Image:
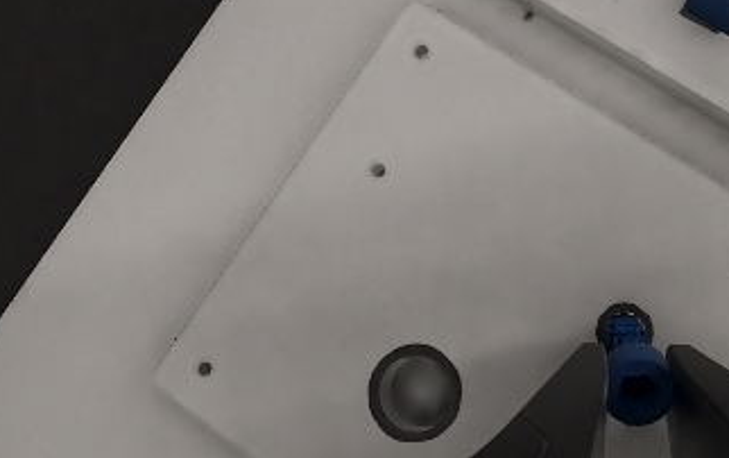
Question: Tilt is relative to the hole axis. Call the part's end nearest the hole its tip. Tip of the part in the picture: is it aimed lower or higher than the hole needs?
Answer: higher

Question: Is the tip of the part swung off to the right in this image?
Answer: No.

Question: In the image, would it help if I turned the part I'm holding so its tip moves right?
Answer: Yes

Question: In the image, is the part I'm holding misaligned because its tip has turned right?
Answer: No
